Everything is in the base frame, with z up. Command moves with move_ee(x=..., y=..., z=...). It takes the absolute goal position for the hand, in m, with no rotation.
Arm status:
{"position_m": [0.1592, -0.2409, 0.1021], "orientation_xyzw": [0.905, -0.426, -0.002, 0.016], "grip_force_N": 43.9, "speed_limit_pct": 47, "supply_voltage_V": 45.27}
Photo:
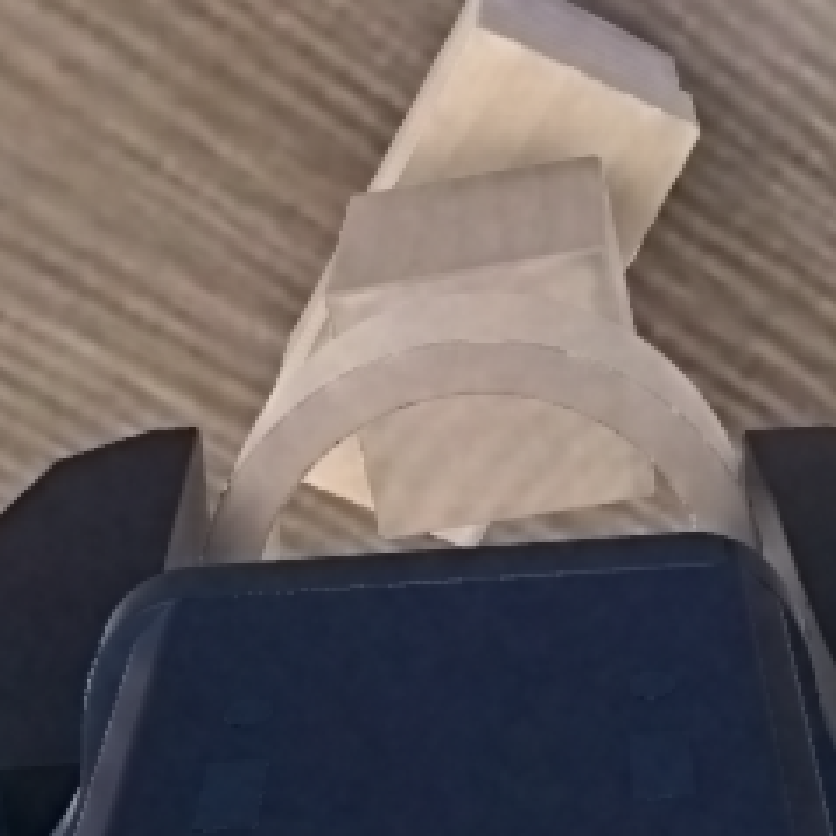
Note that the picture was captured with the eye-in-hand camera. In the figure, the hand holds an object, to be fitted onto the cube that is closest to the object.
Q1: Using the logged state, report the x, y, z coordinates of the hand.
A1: [0.1592, -0.2409, 0.1021]
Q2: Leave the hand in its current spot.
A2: move_ee(x=0.1592, y=-0.2409, z=0.1021)
